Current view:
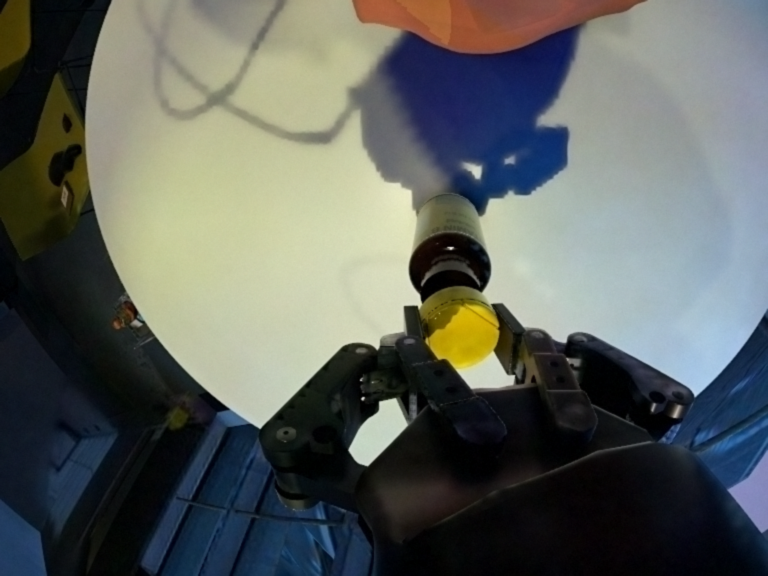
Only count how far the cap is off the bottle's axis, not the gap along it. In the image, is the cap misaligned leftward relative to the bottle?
No

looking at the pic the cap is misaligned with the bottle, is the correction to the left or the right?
to the left

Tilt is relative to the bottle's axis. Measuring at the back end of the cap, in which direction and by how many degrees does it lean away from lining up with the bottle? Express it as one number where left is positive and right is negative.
-10°

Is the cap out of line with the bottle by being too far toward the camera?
No

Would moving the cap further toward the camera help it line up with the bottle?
Yes

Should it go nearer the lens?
Yes
